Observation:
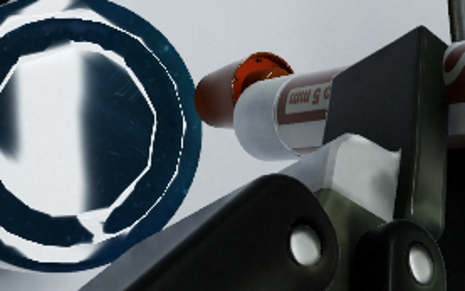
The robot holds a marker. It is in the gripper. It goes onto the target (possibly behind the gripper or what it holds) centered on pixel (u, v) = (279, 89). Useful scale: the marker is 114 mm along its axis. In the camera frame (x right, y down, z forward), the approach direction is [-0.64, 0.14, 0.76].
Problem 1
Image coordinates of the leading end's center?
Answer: [267, 120]
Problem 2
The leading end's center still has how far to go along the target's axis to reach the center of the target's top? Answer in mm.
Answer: 1.4 mm
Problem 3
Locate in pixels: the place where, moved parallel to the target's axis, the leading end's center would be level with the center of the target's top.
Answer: [264, 121]
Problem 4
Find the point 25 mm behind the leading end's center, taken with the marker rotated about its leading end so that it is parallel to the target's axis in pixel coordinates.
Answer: [335, 112]
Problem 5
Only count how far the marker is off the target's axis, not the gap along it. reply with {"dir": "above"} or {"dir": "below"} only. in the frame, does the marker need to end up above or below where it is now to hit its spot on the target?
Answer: {"dir": "above"}
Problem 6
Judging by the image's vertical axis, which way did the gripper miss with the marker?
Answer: Down
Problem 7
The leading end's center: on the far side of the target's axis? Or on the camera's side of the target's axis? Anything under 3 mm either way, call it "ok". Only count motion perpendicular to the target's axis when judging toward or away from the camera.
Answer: camera's side
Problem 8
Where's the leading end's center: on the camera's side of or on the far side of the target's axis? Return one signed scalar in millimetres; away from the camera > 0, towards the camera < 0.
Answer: -5.3
